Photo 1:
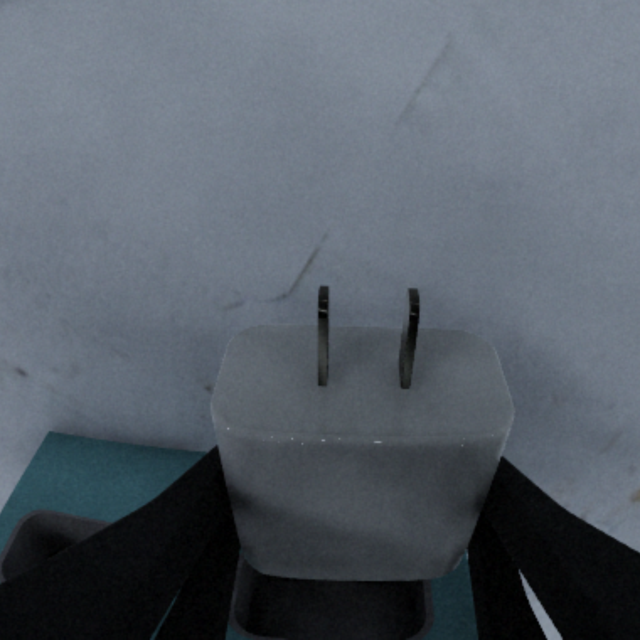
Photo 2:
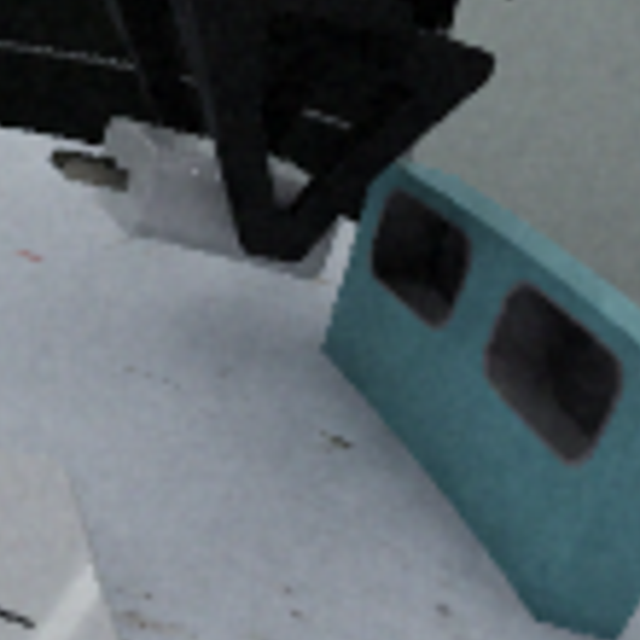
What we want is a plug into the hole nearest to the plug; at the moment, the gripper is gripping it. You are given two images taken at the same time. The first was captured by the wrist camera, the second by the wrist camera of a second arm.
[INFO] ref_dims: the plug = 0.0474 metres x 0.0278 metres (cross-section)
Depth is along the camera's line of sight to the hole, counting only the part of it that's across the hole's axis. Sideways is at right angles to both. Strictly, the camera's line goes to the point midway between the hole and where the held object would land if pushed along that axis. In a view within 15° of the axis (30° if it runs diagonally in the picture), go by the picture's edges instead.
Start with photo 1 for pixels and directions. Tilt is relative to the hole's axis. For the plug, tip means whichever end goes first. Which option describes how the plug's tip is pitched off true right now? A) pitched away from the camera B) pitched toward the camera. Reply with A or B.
A
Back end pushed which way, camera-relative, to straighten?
Away from the camera.
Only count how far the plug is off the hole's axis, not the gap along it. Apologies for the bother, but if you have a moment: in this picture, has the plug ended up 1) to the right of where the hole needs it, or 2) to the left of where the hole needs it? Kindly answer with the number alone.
1
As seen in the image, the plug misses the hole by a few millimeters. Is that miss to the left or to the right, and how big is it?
To the right, 5 mm
